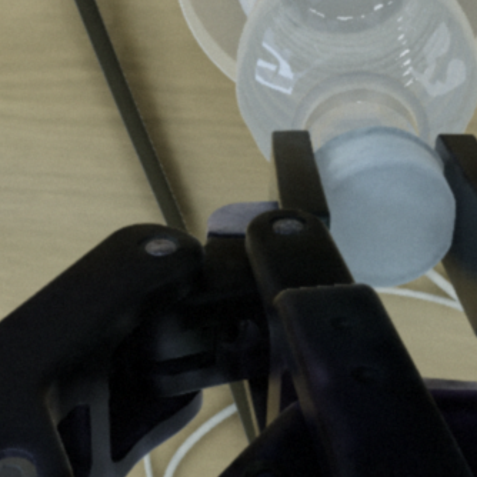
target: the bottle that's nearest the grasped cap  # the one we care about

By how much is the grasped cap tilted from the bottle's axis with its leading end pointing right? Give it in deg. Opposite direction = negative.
-7.2

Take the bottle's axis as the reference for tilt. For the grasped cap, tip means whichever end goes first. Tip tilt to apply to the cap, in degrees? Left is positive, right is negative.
-7.2°

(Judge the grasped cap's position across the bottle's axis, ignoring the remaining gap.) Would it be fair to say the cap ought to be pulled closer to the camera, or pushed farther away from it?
pushed

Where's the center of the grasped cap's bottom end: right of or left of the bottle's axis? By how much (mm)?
right, 1.5 mm

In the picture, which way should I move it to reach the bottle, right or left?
left

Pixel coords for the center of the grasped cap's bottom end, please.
(372, 195)

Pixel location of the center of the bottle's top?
(361, 157)

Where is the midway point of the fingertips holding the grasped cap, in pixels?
(366, 178)

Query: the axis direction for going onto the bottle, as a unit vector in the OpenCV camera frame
[0.13, -0.38, 0.91]

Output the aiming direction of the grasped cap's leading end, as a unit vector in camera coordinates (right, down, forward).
[0.00, -0.38, 0.93]

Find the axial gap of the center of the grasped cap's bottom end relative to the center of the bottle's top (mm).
20.6 mm

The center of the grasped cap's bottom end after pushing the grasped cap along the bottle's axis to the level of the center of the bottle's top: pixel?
(367, 148)

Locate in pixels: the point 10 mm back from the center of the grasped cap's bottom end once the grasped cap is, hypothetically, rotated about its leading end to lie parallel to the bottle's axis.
(374, 221)
